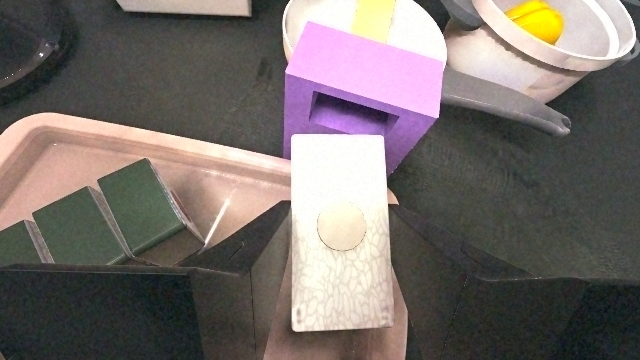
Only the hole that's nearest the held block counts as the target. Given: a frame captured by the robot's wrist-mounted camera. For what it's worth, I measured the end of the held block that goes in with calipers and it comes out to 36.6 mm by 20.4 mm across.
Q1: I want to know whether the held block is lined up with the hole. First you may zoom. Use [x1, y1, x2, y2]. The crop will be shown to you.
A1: [140, 20, 470, 350]
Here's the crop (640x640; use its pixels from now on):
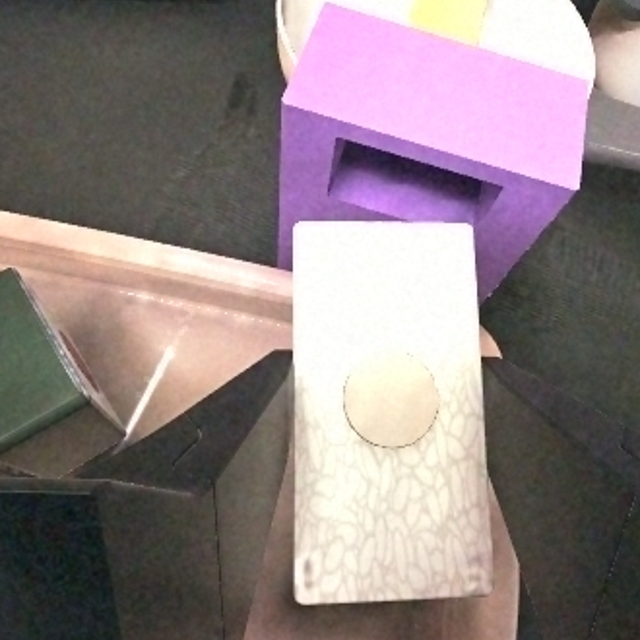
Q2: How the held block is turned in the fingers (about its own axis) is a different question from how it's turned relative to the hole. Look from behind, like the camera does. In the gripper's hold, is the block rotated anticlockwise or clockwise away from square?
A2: It's rotated clockwise by 3 degrees.
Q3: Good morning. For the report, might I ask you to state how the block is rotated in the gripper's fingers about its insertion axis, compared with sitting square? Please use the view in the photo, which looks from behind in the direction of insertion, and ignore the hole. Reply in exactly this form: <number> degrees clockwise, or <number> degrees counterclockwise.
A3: 3 degrees clockwise
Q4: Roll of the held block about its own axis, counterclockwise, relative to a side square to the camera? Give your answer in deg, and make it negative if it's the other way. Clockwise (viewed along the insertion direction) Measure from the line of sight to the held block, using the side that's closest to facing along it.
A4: -9
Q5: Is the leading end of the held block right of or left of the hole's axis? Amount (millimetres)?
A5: 4.0 mm left
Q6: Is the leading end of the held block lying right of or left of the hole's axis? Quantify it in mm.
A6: 4.0 mm left
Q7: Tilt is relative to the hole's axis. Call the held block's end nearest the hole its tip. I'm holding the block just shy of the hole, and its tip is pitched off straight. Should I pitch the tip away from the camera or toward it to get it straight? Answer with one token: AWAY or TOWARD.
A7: AWAY
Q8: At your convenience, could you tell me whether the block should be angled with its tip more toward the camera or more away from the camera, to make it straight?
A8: Away
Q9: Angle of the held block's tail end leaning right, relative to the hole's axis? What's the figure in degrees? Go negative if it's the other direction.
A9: 16
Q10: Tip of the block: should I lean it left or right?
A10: Right.
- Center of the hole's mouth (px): (408, 191)
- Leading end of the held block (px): (377, 237)
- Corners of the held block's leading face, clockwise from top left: (293, 218), (473, 222), (446, 252), (294, 250)
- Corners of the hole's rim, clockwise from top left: (335, 136), (504, 186), (471, 239), (326, 196)
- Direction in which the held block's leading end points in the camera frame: [-0.02, -0.98, 0.20]
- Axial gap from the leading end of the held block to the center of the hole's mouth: 14.2 mm
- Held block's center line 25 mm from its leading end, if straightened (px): (348, 338)
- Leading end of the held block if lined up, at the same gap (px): (395, 241)
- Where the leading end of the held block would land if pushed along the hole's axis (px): (392, 187)
